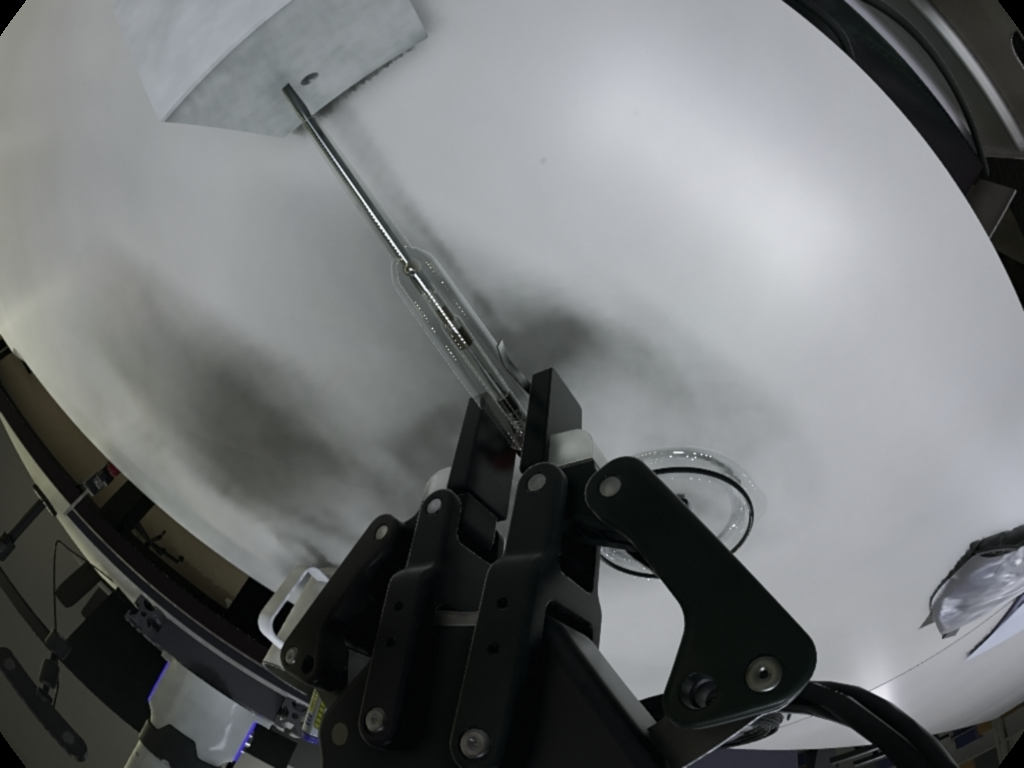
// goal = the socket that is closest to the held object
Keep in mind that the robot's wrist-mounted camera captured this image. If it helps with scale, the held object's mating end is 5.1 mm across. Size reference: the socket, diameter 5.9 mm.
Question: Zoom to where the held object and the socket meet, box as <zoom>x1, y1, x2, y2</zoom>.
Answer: <zoom>230, 60, 350, 180</zoom>
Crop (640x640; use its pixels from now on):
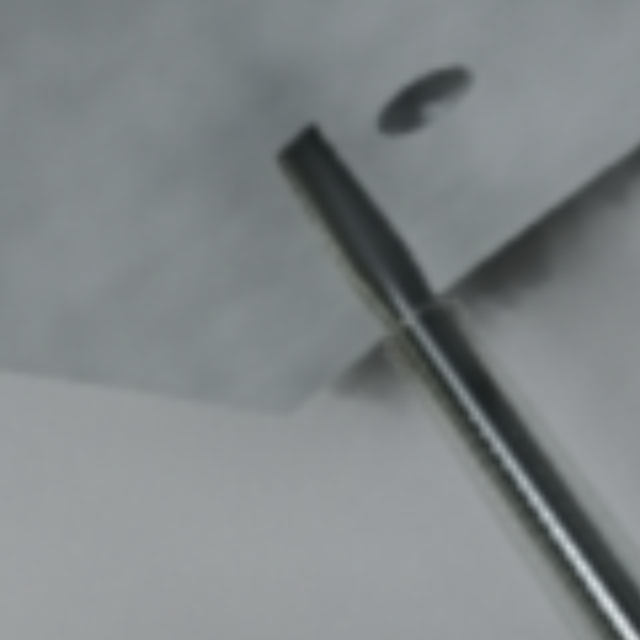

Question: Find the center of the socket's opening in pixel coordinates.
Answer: [425, 101]

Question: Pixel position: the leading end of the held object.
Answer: [294, 140]

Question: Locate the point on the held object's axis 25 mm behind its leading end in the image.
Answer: [533, 488]

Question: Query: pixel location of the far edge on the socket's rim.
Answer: [435, 120]

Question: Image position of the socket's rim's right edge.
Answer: [472, 72]

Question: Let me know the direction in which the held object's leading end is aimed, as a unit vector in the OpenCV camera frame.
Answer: [-0.51, -0.74, -0.43]

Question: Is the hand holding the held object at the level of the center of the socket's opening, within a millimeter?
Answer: yes

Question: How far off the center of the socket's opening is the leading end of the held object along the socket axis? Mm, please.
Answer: 0.7 mm

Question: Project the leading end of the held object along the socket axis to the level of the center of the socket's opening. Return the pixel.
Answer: [288, 132]

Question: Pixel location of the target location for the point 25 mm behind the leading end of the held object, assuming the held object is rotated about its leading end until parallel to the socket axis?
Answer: [508, 495]

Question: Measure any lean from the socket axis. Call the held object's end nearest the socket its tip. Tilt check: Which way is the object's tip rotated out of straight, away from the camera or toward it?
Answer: The tip is rotated 4° toward the camera.

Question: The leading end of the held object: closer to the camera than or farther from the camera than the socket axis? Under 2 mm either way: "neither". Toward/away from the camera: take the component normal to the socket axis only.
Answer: closer
